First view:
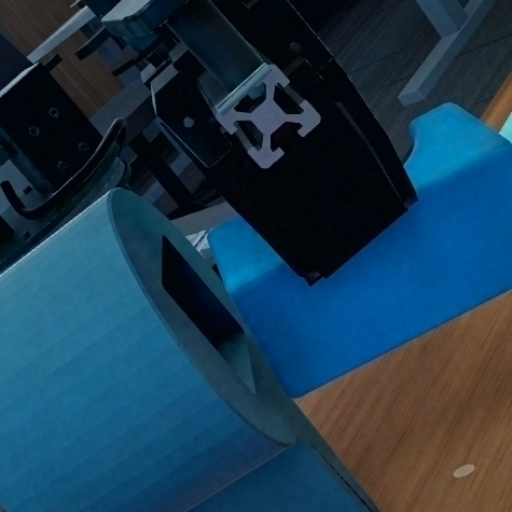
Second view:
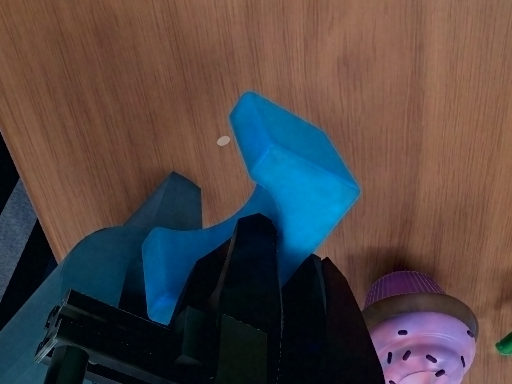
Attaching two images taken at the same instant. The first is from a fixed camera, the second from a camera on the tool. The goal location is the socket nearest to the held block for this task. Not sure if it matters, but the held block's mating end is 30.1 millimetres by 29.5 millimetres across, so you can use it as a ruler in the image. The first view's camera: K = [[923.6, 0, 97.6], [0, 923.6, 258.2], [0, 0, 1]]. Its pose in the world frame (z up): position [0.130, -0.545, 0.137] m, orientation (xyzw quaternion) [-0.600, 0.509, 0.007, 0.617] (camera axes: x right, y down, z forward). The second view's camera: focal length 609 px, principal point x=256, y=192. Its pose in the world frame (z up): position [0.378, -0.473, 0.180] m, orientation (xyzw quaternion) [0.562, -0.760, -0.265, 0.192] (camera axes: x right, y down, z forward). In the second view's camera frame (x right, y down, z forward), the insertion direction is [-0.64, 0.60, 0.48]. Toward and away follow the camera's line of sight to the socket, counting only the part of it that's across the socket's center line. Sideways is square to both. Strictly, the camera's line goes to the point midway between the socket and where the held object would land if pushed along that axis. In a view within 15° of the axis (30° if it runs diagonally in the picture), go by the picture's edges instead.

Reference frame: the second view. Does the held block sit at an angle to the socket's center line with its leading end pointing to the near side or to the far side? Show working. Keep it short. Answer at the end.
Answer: If it were straight, the held block would be seen about 50° from end-on
It's seen about 57° from end-on
Its back end leans 57 - 50 = 7° to the far side, so its leading end points to the near side
Final answer: Near side
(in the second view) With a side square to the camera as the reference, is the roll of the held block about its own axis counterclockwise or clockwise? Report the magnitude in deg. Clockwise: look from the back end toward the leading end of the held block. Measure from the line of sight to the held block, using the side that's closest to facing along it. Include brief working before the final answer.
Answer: Across its leading end, its midline runs from x=141, y=281 to x=227, y=311
Square to the camera, that would run from x=146, y=266 to x=225, y=328
So it's rolled about 31° counterclockwise
Final answer: 31 deg counterclockwise
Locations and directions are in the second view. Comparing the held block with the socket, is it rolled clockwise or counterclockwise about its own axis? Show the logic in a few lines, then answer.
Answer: Across its leading end, its midline runs from x=141, y=281 to x=227, y=311
Matched to the socket, that would run from x=141, y=277 to x=228, y=316
So it's rolled about 8° counterclockwise
Final answer: Counterclockwise
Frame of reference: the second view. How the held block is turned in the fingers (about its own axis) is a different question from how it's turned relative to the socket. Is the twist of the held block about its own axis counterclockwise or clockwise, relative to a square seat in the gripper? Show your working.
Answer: Across its leading end, its midline runs from x=141, y=281 to x=227, y=311
Square in the fingers, that would run from x=141, y=277 to x=228, y=315
So it's rolled about 7° counterclockwise
Final answer: Counterclockwise
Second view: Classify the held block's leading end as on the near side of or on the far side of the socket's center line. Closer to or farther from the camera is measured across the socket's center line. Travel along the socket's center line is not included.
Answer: Far side
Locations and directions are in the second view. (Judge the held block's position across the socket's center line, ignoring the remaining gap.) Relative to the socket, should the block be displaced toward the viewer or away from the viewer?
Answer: Toward the viewer
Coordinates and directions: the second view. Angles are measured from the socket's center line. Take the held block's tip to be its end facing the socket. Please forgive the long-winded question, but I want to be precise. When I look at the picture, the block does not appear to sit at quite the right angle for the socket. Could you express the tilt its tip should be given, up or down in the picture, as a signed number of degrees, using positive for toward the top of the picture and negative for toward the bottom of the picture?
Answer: +9°
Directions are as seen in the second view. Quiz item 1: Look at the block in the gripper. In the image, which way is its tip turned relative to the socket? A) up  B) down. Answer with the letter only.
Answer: B
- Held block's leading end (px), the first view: x=244, y=315
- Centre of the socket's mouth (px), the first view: x=207, y=310
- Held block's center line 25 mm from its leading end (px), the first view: x=353, y=260
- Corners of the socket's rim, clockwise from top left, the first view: x=162, y=232, x=244, y=330, x=256, y=397, x=161, y=285
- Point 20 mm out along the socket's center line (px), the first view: x=284, y=256
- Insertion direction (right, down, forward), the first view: [-0.77, 0.57, 0.28]
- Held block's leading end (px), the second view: x=186, y=297
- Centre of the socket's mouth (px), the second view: x=166, y=319
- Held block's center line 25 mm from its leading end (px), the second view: x=234, y=235
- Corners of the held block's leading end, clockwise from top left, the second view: x=138, y=247, x=219, y=278, x=236, y=350, x=145, y=321
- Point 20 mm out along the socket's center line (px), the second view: x=209, y=281
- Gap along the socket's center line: 6.1 mm
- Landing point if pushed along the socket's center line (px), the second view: x=174, y=308
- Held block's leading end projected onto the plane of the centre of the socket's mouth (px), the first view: x=221, y=330
